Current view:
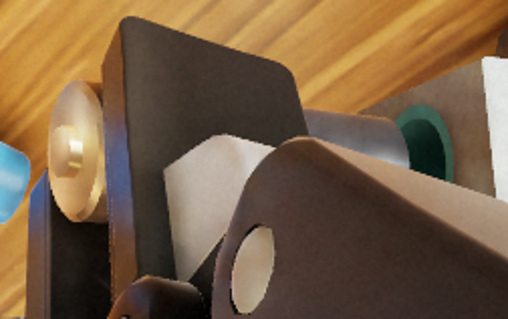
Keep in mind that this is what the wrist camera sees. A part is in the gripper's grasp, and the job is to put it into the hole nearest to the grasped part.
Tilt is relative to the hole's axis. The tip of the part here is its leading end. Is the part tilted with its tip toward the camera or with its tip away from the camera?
It's tilted 8° with its tip away from the camera.
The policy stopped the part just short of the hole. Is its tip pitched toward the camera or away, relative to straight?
Its tip is pitched away from the camera.
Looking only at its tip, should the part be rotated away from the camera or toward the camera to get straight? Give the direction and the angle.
Toward the camera, 8°
